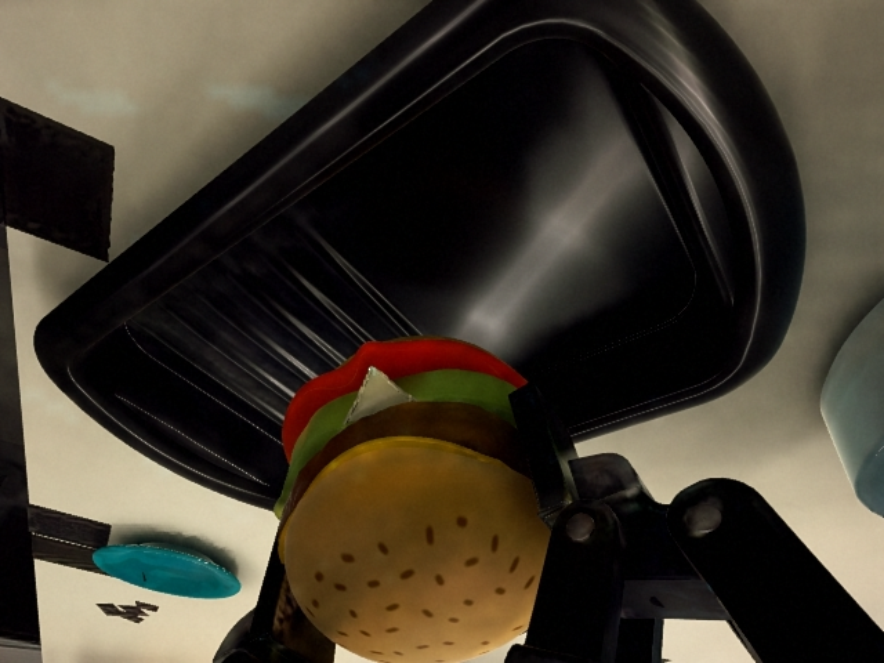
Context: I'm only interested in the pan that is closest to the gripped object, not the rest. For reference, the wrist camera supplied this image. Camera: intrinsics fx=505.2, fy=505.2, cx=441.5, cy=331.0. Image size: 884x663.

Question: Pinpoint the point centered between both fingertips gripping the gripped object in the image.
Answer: (418, 454)
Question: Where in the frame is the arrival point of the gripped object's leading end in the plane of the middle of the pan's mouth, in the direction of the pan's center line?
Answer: (429, 376)
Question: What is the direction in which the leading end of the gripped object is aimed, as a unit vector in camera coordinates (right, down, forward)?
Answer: [-0.05, -0.54, 0.84]
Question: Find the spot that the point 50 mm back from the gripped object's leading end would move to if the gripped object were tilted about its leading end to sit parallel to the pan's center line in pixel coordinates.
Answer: (407, 593)
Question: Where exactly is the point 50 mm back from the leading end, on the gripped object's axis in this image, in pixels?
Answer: (430, 575)
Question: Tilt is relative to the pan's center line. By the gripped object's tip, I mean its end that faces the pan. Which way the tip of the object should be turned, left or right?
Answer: It should be turned to the right.
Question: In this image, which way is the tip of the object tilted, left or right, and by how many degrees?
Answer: Left, 4.8 degrees
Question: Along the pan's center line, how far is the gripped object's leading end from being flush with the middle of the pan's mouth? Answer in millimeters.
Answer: 20.6 mm
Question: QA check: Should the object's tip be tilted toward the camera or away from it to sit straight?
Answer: The tip should be tilted 11.2° toward the camera.
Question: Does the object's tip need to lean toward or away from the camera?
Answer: It needs to lean toward the camera.
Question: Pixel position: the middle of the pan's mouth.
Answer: (379, 372)
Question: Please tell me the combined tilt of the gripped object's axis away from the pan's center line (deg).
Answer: 12.1 deg
